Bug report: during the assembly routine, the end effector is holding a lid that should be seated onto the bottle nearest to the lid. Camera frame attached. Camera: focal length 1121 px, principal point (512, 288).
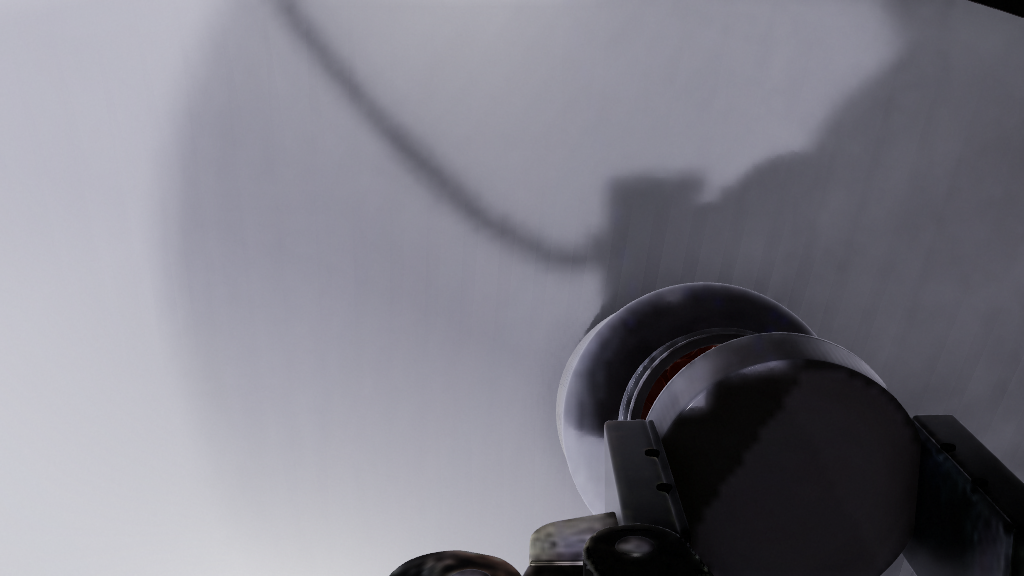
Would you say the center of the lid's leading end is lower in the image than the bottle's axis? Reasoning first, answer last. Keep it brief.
Leading end at (770, 458), bottle at (729, 433)
Gap along the axis ≈ 25.7 mm
Pushed straight on, it lands at (738, 445)
Its miss has a component of 12.3 px toward the bottom of the picture
Scale that way ≈ 5.82 px/mm
Offset = 12.3 / 5.82 = 2.1 mm
=> Yes

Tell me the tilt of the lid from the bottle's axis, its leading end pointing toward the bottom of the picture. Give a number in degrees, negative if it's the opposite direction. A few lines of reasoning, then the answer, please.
Leading end at (770, 458)
10 mm back along its center line: (786, 488)
If it were straight, that would be at (785, 464)
The difference has a component of 24.3 px toward the bottom of the picture
At about 7.15 px/mm, that's 24.3 / 7.15 = 3.4 mm
Its tail end leans asin(3.4 / 10) = 20° that way, so its leading end points toward the top of the picture
=> -20

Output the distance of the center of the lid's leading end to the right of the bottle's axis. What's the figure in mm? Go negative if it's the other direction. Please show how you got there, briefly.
Leading end at (770, 458), bottle at (729, 433)
Gap along the axis ≈ 25.7 mm
Pushed straight on, it lands at (738, 445)
Its miss has a component of 8.6 px right
Scale that way ≈ 5.8 px/mm
Offset = 8.6 / 5.8 = 1.5 mm
=> +1.5
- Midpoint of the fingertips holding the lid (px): (772, 479)
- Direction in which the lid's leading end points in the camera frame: [-0.01, -0.28, 0.96]
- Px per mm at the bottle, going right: 5.8
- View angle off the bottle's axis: 11°
